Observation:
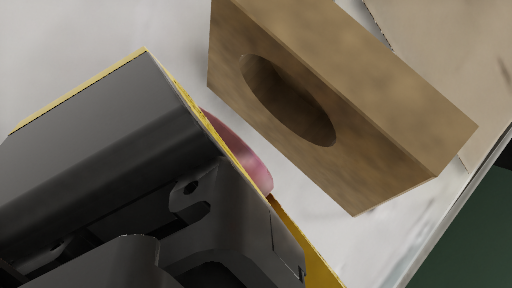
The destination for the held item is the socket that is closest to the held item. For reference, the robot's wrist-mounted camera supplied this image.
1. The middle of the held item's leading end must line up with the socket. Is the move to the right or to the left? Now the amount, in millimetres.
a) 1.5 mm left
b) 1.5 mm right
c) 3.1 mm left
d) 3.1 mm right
d

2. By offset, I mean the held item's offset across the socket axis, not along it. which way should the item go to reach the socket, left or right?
right

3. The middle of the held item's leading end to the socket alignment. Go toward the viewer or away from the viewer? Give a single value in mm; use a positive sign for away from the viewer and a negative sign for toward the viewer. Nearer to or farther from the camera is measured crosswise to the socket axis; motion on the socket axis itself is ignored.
5.2

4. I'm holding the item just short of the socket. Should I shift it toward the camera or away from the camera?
I should shift it away from the camera.

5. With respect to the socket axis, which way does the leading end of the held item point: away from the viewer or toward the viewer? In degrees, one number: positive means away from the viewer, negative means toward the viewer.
-0.8

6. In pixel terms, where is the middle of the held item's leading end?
x=229, y=144

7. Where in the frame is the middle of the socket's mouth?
x=286, y=101

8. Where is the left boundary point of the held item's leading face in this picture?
x=183, y=101

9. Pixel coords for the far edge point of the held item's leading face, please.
x=221, y=153

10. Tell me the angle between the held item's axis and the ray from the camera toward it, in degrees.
78.5°

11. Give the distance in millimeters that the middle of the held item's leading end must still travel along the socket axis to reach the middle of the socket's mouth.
21.0 mm

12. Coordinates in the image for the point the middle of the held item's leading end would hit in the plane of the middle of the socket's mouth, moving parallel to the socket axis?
x=282, y=89

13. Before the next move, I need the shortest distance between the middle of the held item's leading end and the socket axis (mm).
6.1 mm
